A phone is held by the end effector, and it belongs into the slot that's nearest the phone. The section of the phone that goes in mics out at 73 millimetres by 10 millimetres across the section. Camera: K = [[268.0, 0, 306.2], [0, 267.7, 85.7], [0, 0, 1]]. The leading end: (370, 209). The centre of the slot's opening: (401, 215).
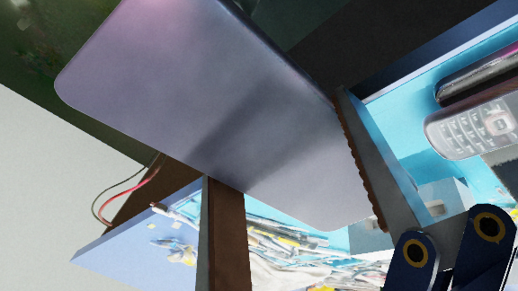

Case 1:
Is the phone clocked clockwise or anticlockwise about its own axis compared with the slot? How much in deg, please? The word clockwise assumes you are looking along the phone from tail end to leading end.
9.3° anticlockwise
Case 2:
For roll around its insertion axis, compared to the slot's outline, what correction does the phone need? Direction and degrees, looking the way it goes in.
Clockwise 9.3°
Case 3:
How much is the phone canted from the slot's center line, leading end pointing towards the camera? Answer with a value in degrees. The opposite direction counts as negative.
-1.1
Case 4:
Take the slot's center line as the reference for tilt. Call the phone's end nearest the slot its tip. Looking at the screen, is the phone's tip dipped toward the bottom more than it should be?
Yes
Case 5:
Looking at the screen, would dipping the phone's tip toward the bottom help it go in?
No
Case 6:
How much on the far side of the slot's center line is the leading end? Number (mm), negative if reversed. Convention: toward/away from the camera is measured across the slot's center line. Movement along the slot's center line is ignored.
-17
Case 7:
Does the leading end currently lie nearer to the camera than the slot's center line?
yes
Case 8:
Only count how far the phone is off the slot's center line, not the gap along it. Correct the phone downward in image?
No
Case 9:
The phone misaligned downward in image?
Yes
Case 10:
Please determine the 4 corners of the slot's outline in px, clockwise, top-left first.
(363, 217), (442, 198), (447, 213), (365, 230)
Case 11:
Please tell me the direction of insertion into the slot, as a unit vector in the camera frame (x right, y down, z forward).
[0.69, 0.48, 0.55]
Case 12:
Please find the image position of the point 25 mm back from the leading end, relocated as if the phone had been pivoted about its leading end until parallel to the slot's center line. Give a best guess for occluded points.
(347, 200)
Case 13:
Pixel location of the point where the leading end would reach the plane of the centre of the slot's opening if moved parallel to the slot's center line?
(418, 229)
